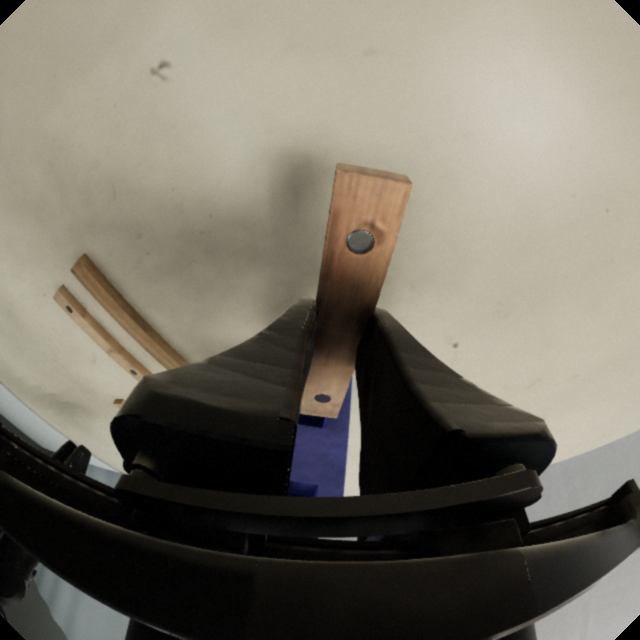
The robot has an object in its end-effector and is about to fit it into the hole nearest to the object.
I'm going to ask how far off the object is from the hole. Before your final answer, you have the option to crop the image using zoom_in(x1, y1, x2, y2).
zoom_in(240, 310, 380, 450)
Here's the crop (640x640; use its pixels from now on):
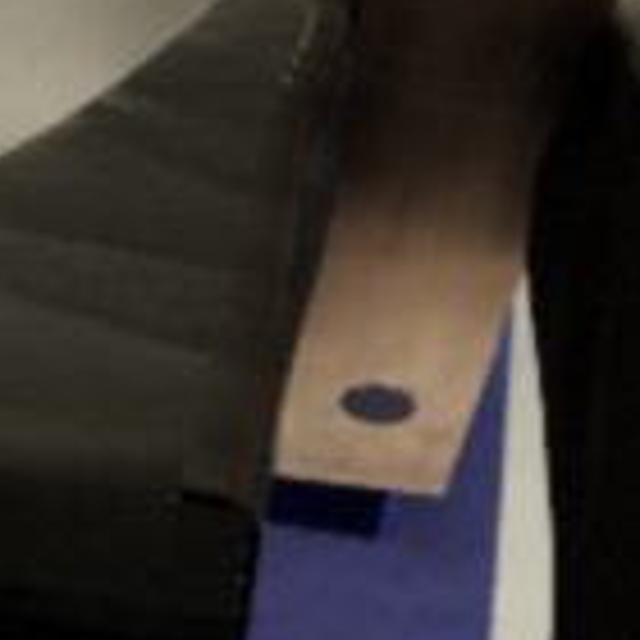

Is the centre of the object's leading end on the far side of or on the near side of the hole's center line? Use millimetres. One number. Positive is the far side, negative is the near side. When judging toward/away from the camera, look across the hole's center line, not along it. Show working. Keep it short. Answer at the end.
Leading end at (360, 457), hole at (286, 470)
Gap along the axis ≈ 2.1 mm
Pushed straight in, it lands at (358, 466)
Its miss has a component of 17.2 px to the far side
Scale that way ≈ 8.23 px/mm
Offset = 17.2 / 8.23 = 2.1 mm
Answer: 2.1

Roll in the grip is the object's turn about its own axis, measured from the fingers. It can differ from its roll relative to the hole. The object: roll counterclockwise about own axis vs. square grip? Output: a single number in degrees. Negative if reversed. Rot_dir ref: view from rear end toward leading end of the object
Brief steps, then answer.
Across its leading end, its midline runs from (275, 445) to (444, 467)
Square in the fingers, that would run from (275, 445) to (444, 467)
So it's rolled about 0°
Answer: 0

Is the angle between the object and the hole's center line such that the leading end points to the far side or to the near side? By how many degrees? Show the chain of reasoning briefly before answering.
If it were straight, the object would be seen about 29° from end-on
It's seen about 29° from end-on
Its rear end leans 29 - 29 = 0°
Answer: 0°

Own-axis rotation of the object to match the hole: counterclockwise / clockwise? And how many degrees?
Clockwise, 2°

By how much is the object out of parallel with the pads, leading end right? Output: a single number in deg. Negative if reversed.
1

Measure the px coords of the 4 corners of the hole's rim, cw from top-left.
(188, 401), (403, 436), (391, 541), (164, 504)

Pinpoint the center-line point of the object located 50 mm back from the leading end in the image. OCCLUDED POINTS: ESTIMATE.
(434, 140)

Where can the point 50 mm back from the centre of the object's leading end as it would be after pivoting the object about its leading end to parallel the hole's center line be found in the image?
(430, 138)
